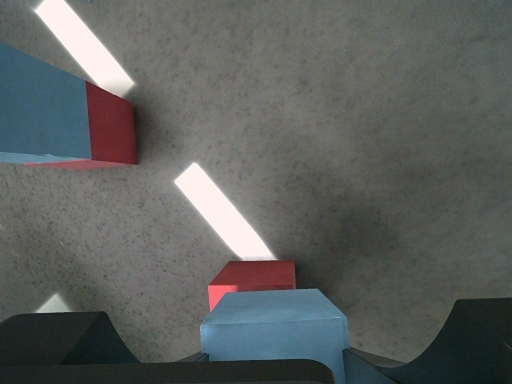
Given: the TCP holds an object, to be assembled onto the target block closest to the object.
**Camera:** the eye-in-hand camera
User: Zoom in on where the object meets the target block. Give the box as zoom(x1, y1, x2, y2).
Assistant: zoom(120, 164, 340, 384)
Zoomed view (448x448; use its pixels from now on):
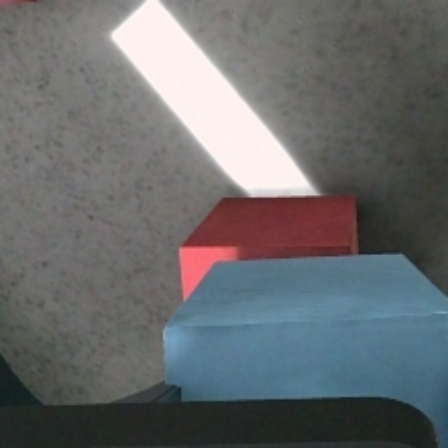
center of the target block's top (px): x=268, y=333
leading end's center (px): x=311, y=357
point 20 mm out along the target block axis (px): x=258, y=368
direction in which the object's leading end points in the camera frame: [0.03, 0.16, 0.99]
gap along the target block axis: 0.0134 m
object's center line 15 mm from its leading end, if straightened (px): x=307, y=388
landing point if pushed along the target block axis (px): x=315, y=333
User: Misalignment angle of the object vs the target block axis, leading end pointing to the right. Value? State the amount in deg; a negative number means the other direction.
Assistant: -4
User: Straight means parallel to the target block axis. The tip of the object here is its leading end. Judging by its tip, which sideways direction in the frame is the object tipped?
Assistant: Left
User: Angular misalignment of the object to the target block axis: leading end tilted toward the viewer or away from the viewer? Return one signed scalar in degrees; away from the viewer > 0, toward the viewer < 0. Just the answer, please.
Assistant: 12
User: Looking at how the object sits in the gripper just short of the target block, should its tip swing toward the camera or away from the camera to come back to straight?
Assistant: Its tip should swing 12° toward the camera.
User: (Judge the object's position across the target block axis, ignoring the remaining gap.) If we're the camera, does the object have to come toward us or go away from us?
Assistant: away from us
